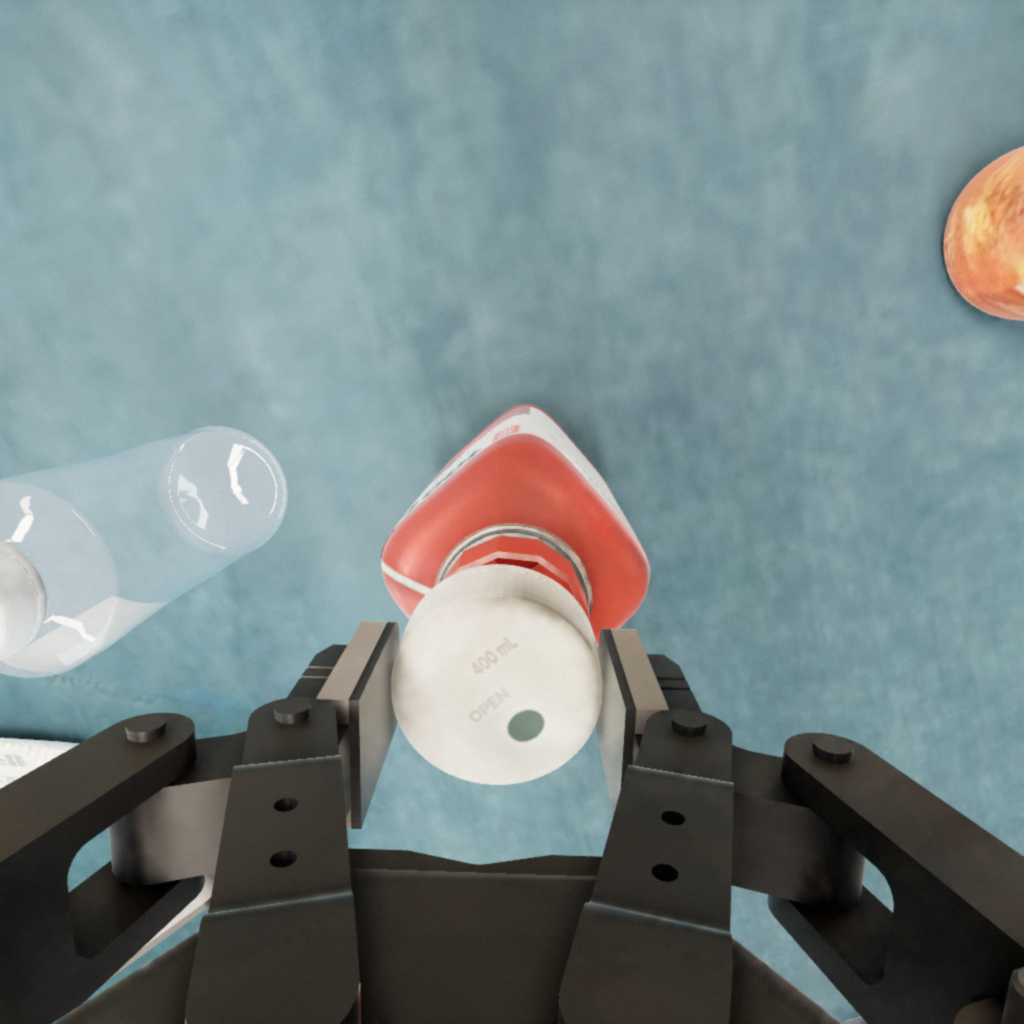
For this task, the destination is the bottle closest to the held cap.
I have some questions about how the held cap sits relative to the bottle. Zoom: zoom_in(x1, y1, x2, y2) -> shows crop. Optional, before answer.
zoom_in(310, 440, 670, 800)
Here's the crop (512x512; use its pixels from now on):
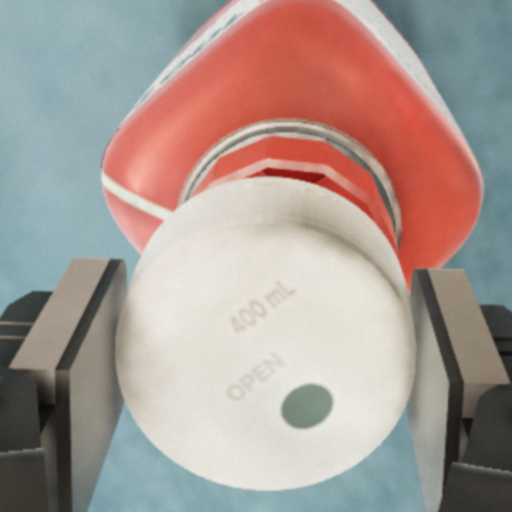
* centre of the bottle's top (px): [284, 267]
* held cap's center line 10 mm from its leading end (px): [267, 337]
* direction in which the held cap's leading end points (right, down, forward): [0.02, -0.27, 0.96]
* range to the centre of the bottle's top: 17.4 cm
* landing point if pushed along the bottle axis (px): [271, 286]
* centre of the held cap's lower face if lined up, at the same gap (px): [283, 285]

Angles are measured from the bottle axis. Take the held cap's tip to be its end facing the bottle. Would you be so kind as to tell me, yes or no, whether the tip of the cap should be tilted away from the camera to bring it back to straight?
Yes

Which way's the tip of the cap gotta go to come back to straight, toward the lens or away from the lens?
Away

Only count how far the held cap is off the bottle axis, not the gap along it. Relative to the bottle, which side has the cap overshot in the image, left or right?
Left

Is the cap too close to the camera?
No.
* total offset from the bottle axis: 4 mm
